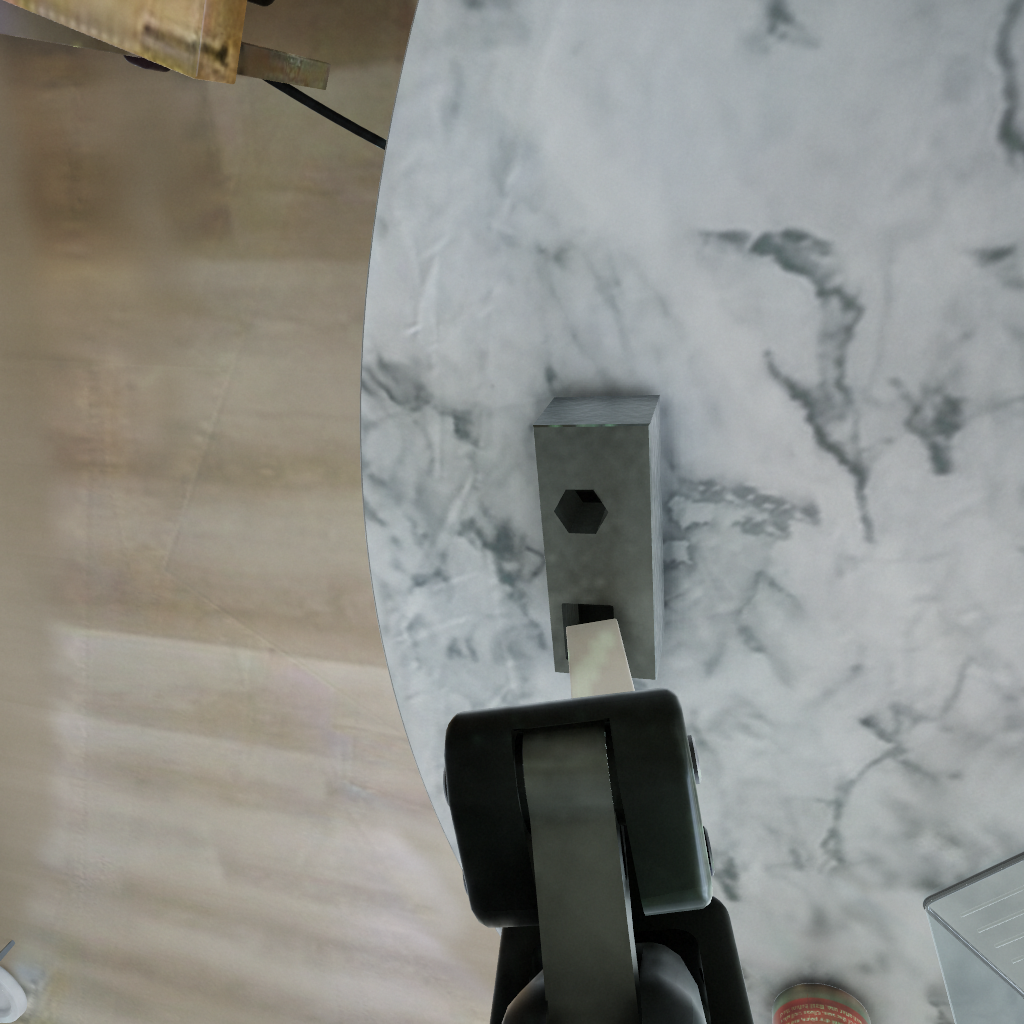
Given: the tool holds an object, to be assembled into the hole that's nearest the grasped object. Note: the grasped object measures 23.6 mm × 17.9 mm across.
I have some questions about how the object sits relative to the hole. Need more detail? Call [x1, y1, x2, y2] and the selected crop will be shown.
[490, 560, 670, 740]
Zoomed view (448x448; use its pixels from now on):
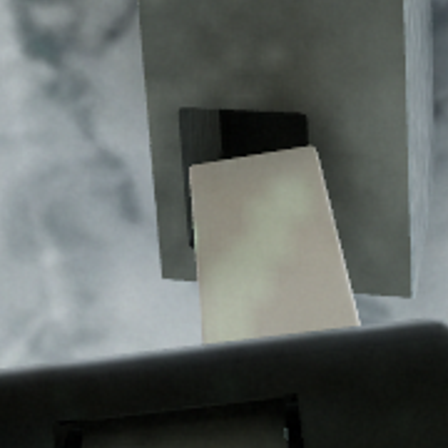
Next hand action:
Tilt the object's tail end 9° left and 15° away from the camera, pivoting on its leading end. Roll it 7° clockwise, as seen from its tail end. Shift the object 0.0046 m left. Then push it straight in.
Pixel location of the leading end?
[265, 231]
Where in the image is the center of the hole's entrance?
[246, 182]
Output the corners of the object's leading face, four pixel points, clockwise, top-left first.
[188, 163], [315, 143], [341, 298], [216, 317]
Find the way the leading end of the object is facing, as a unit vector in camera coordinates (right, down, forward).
[0.04, -0.21, 0.98]
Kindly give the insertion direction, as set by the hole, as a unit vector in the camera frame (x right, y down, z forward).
[0.26, -0.40, 0.88]
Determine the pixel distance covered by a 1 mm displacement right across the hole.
6.9
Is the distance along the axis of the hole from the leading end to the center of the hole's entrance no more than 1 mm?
no
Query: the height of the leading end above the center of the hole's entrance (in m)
0.0102 m
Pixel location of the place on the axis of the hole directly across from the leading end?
[234, 221]
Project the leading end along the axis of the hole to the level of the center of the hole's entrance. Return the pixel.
[276, 192]
